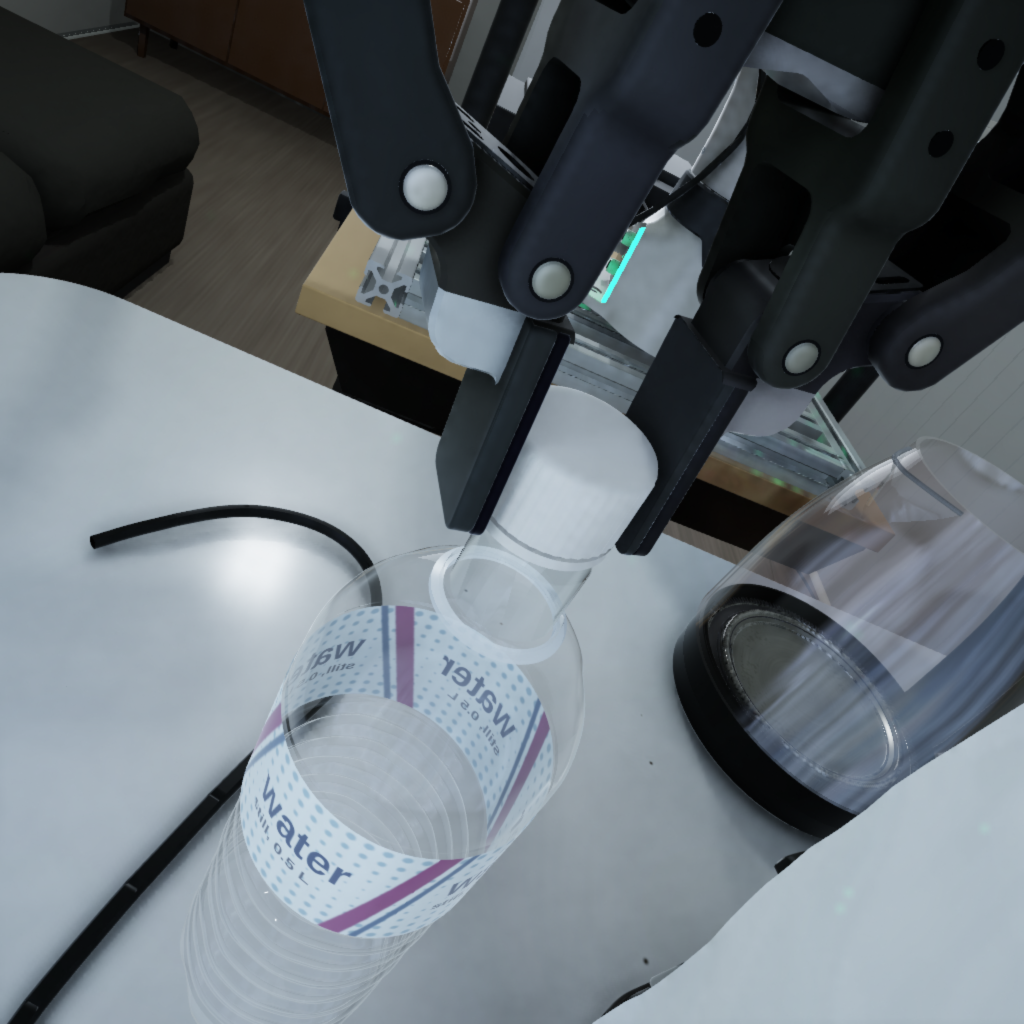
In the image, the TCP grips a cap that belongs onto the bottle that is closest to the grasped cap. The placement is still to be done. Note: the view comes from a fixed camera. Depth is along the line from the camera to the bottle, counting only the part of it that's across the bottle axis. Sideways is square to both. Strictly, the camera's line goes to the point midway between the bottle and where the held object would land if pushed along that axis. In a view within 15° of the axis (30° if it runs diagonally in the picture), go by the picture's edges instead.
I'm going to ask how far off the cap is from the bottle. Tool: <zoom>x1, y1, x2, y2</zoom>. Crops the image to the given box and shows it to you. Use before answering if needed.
<zoom>440, 360, 730, 650</zoom>
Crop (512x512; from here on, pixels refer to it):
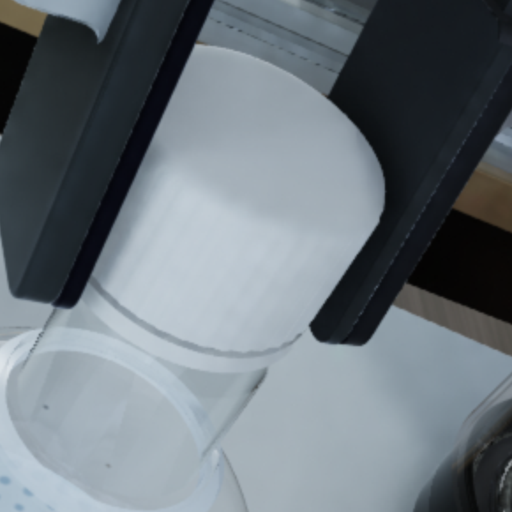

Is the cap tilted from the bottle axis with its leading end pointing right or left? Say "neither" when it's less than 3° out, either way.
neither

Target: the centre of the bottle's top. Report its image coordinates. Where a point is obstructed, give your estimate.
(174, 315)

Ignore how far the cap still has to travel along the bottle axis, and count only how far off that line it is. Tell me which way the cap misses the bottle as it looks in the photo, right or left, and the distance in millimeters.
Left, 2.0 millimeters

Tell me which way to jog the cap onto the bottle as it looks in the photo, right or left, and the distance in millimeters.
Right, 2.0 millimeters

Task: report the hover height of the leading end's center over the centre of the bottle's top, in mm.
4.6

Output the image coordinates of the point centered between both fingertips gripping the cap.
(176, 260)

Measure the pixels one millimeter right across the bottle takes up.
9.9

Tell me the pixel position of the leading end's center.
(181, 266)

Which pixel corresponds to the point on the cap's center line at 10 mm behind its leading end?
(223, 195)

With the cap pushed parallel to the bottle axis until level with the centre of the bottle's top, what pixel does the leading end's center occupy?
(161, 298)

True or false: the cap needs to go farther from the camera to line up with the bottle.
False

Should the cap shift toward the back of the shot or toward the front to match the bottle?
Toward the front

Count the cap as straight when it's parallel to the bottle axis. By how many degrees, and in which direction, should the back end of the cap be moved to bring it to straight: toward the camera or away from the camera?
5°, away from the camera

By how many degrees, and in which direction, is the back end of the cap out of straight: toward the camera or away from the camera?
5°, toward the camera

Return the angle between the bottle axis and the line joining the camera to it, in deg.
55

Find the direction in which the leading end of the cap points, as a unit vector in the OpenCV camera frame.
[-0.37, 0.68, 0.63]

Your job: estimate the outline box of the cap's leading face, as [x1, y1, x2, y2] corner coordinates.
[53, 171, 304, 372]

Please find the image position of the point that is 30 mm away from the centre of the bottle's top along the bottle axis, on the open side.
(323, 81)

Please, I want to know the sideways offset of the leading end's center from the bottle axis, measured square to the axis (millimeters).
2.4
